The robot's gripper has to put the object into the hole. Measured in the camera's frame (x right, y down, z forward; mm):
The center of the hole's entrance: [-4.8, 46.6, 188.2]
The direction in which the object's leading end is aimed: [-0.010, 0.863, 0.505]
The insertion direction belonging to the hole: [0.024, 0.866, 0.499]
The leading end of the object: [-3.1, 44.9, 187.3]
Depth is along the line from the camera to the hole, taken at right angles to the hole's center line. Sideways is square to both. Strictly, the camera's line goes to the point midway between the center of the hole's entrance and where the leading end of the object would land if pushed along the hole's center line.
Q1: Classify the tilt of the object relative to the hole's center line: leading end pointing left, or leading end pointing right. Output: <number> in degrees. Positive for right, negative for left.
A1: -2
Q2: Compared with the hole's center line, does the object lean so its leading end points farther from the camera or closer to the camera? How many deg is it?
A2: 0°
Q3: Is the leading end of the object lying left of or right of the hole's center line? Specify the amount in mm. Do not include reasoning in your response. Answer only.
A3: 1.8 mm right
